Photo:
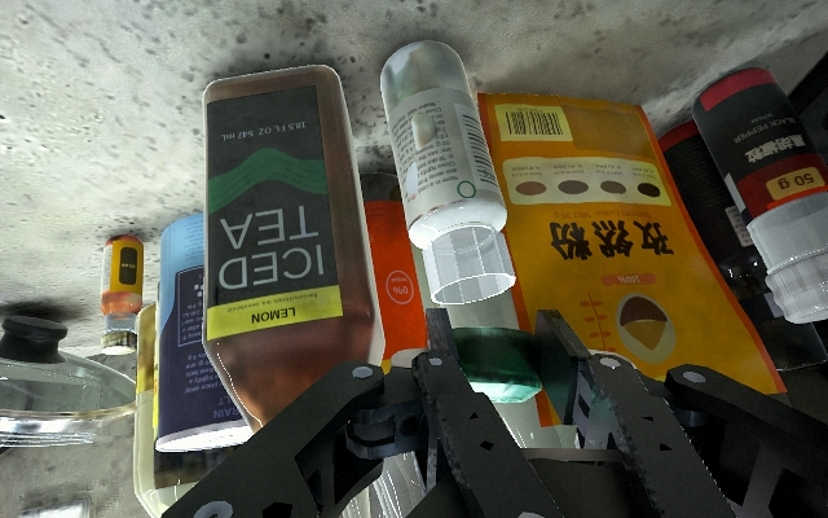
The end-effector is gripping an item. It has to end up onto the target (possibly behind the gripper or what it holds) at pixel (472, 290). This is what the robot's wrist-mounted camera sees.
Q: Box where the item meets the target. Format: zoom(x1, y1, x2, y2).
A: zoom(360, 230, 570, 440)
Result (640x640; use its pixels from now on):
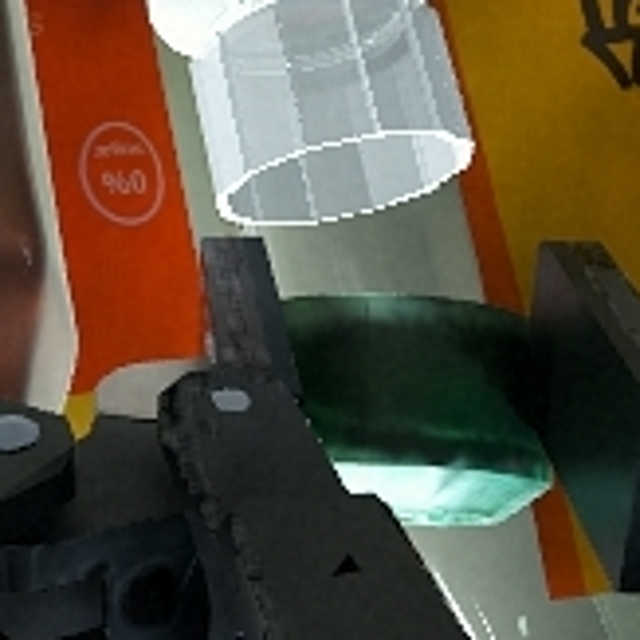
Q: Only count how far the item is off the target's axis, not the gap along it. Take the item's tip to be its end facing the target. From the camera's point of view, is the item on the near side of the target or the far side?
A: The far side.
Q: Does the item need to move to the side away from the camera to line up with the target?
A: No
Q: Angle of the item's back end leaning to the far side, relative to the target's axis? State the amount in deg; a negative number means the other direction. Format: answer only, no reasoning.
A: 1
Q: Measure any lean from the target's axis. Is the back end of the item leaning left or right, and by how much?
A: Left, 13°
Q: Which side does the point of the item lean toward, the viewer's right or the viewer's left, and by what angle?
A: The viewer's right, 13°
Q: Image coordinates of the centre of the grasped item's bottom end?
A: (378,324)
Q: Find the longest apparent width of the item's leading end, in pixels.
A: 318 px
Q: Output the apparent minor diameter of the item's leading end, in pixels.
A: 59 px
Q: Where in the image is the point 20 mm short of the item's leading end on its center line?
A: (380,491)
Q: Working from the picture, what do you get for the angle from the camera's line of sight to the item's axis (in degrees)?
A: 79 deg
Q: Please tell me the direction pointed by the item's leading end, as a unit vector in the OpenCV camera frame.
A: [0.04, -0.94, 0.33]
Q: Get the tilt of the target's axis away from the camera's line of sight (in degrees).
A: 73 deg
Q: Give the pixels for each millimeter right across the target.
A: 7.9
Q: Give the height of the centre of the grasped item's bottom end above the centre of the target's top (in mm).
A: 18.2 mm
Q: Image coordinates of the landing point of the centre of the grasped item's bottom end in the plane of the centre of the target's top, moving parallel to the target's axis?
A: (345,187)
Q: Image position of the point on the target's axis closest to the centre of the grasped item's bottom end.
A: (376,320)
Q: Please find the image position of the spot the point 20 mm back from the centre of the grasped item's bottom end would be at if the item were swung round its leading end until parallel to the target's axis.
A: (417,487)
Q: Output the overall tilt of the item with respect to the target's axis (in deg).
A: 13 deg
